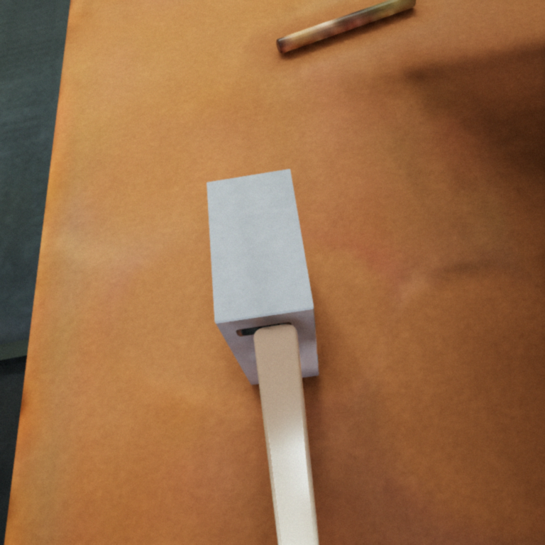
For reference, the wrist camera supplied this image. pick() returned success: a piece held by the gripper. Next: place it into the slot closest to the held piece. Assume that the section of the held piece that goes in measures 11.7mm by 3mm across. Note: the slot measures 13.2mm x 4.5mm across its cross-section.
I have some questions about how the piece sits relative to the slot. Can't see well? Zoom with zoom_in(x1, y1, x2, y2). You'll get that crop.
zoom_in(150, 250, 380, 480)
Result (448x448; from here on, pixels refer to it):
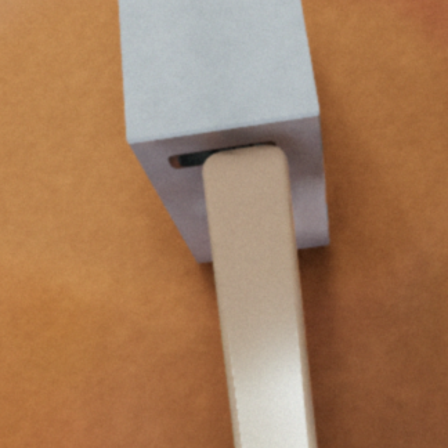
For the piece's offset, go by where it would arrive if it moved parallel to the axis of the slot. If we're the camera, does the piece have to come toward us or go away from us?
away from us
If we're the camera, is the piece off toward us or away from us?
toward us
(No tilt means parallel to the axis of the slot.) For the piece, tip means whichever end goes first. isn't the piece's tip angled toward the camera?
no
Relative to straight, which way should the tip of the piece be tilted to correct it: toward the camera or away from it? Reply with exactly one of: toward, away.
toward
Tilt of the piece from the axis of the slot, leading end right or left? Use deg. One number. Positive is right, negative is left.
1
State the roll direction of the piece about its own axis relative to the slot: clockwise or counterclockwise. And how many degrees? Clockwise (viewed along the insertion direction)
0 degrees
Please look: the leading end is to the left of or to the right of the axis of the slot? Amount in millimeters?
3 mm right
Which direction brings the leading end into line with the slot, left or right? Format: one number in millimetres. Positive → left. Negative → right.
3
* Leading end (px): (243, 152)
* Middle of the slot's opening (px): (223, 155)
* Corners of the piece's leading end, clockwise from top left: (203, 151), (280, 139), (282, 154), (207, 166)
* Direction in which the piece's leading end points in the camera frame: [-0.08, -0.64, 0.77]
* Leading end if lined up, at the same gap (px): (224, 168)
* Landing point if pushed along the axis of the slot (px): (241, 139)
